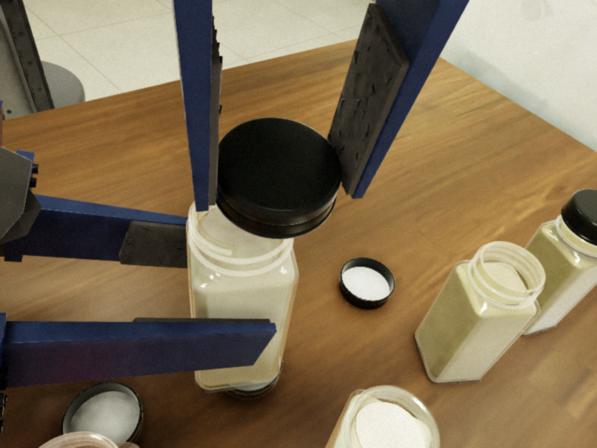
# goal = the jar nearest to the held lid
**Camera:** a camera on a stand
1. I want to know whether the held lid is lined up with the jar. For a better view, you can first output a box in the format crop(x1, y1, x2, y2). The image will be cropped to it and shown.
crop(140, 100, 440, 400)
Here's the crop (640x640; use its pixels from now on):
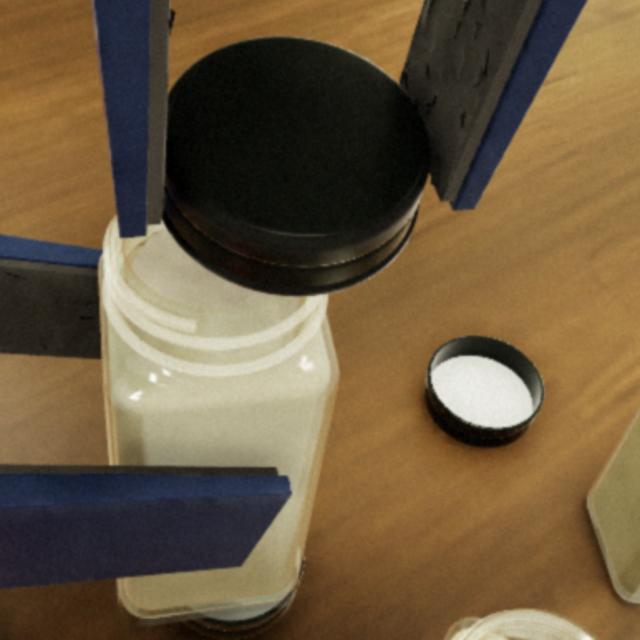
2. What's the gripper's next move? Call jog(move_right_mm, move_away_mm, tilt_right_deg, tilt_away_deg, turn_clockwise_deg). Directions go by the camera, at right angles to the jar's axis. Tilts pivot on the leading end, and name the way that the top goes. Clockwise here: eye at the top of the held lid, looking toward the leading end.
jog(-10.2, 0.8, -2, 10, 0)
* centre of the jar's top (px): (219, 234)
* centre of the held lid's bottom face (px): (287, 184)
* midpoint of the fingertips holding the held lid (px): (289, 149)
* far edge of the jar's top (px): (227, 163)
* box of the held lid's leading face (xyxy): [152, 86, 416, 298]
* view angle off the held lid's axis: 39 degrees
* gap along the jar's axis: 12.8 mm
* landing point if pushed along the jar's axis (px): (281, 242)
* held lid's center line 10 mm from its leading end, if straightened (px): (293, 133)
